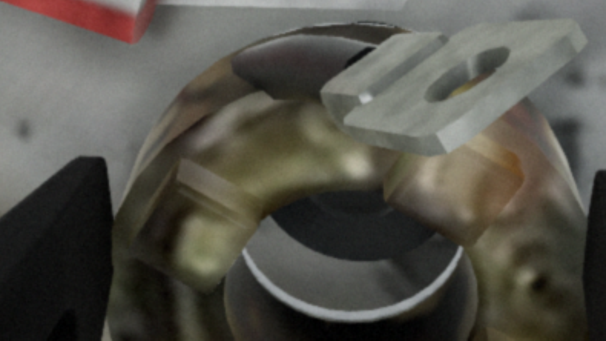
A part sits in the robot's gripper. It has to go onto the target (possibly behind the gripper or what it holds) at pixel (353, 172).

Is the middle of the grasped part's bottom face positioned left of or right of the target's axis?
right

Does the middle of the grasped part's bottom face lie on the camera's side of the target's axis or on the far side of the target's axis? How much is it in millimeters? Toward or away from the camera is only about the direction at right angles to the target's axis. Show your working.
Leading end at (351, 216), target at (353, 172)
Gap along the axis ≈ 3.3 mm
Pushed straight on, it lands at (355, 201)
Its miss has a component of 28.0 px away from the camera
Scale that way ≈ 6.92 px/mm
Offset = 28.0 / 6.92 = 4.0 mm
Answer: far side, 4.0 mm

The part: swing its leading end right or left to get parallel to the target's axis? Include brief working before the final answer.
Leading end at (351, 216)
20 mm back along its center line: (350, 333)
If it were straight, that would be at (326, 329)
The difference has a component of 24.1 px right
At about 9.66 px/mm, that's 24.1 / 9.66 = 2.5 mm
Its tail end leans asin(2.5 / 20) = 7° that way, so its leading end points left
Answer: right

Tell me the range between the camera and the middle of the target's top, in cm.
13.2 cm

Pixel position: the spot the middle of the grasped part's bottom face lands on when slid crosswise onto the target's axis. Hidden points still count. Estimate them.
(350, 187)
